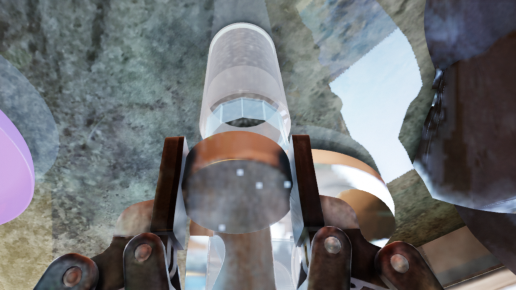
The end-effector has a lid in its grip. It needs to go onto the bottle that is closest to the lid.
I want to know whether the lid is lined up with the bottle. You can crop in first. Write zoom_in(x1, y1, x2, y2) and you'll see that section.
zoom_in(140, 90, 330, 280)
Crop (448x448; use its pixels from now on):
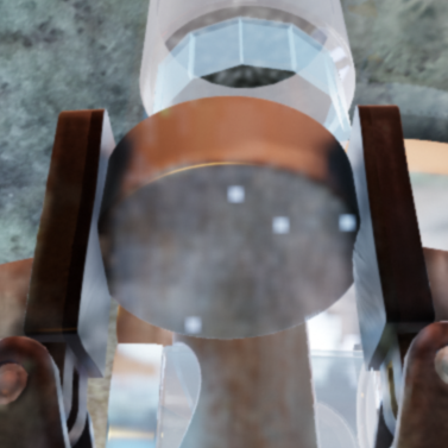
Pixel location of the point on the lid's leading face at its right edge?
(353, 188)
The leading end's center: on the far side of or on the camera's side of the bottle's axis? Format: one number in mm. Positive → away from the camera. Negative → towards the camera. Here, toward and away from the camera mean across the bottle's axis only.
+1.4
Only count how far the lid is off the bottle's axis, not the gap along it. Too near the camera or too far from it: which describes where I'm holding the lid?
Too far from it.
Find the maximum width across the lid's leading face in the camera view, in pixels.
250 px
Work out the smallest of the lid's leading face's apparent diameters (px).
177 px
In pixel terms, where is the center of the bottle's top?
(250, 138)
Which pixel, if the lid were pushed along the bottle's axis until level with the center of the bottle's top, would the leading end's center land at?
(229, 145)
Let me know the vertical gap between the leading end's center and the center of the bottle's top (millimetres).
11.7 mm
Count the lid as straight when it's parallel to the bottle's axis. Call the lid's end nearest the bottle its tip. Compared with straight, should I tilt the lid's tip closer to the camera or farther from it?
Closer to the camera.
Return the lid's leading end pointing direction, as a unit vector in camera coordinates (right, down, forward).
[-0.06, -0.65, 0.76]
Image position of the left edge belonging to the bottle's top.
(149, 141)
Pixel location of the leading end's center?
(229, 191)
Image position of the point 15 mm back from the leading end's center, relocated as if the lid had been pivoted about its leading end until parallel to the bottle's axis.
(230, 262)
